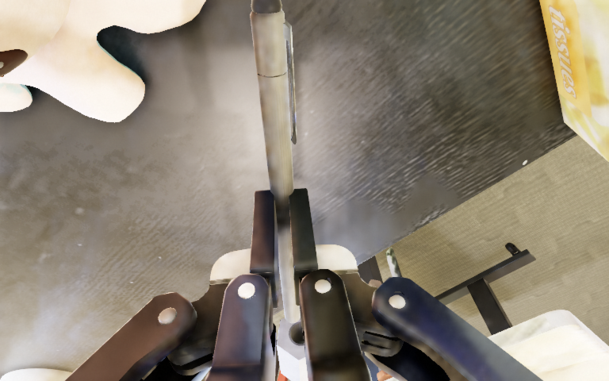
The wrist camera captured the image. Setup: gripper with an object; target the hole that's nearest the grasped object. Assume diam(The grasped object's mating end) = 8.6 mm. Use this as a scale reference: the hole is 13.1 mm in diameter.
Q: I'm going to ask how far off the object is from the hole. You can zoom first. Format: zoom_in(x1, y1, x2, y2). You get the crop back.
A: zoom_in(240, 271, 350, 381)
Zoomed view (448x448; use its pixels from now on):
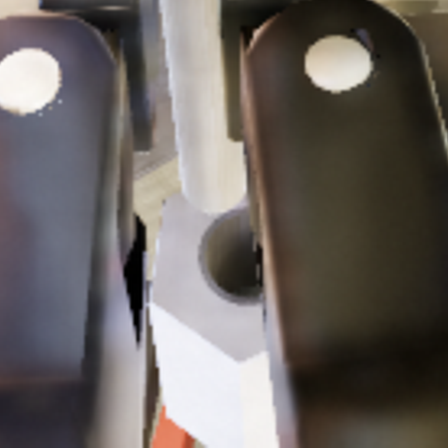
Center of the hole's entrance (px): [249, 254]
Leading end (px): [214, 185]
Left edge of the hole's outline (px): [205, 258]
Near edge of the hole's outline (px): [252, 298]
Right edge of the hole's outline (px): [292, 251]
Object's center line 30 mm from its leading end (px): [203, 58]
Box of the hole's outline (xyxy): [205, 213, 292, 297]
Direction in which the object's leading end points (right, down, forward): [0.02, 0.75, 0.66]
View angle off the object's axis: 28°
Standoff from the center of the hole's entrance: 31 mm
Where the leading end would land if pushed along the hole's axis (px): [223, 292]

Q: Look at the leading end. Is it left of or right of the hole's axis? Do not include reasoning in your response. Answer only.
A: Left

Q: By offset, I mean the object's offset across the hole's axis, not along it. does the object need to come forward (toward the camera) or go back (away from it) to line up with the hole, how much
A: back, 5 mm

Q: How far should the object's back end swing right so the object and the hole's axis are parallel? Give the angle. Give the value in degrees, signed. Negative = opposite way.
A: 0
